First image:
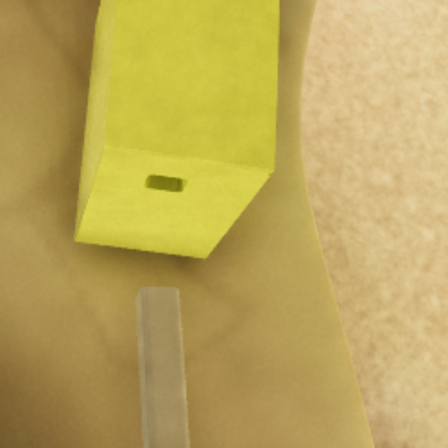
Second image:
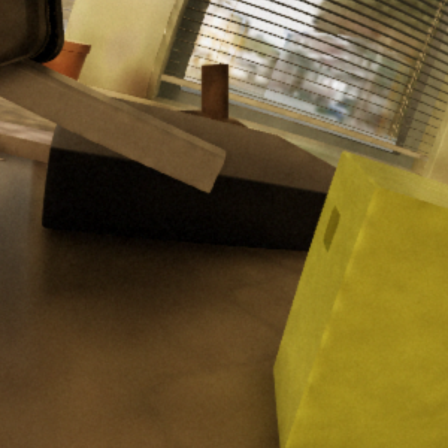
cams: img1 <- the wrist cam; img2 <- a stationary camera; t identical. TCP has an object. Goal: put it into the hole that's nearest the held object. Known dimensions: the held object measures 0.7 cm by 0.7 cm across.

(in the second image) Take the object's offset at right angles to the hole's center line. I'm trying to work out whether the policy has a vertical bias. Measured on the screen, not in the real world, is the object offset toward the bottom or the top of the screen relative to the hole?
Top
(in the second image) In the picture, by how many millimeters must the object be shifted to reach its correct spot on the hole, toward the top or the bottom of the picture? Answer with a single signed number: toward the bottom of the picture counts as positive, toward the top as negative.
+4.4 mm
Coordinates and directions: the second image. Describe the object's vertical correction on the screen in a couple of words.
Move it down
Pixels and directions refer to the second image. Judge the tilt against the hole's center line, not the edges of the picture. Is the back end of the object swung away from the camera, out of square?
No
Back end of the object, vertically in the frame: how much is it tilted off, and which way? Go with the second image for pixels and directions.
8°, up
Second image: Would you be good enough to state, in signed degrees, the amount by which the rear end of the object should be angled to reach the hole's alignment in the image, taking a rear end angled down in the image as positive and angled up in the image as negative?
+8°
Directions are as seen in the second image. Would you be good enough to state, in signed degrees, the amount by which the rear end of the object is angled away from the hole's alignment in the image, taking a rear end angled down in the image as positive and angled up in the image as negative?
-8°
